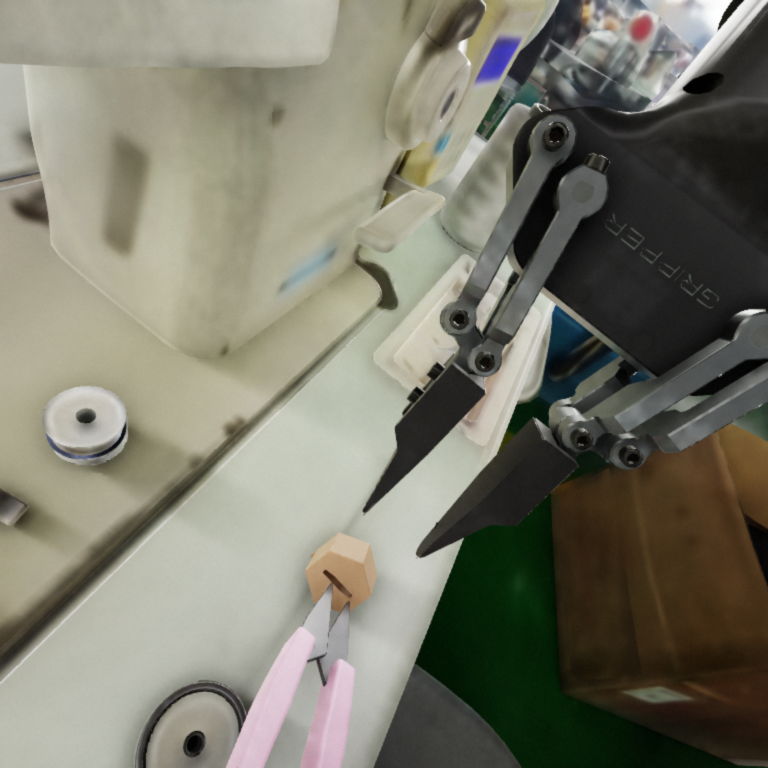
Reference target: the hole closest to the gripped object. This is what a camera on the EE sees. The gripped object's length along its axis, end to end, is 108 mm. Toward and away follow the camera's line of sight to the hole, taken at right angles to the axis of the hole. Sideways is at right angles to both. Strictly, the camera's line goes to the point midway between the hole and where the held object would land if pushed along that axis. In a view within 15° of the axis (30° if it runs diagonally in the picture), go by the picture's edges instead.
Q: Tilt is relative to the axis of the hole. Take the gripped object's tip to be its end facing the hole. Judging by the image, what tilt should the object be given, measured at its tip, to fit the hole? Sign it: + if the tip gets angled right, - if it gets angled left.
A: 2.3°
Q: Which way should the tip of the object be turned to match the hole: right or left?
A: Right
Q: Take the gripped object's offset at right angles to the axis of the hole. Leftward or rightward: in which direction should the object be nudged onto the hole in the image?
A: Leftward
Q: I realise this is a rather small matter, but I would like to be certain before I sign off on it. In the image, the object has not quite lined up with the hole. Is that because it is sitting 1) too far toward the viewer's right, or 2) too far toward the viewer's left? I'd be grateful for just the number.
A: 1
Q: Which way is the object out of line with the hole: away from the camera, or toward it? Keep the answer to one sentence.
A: It is out of line away from the camera.
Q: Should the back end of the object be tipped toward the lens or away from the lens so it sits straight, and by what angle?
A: Away from the lens, 6.4°
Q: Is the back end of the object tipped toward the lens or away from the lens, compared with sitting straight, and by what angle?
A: Toward the lens, 6.4°
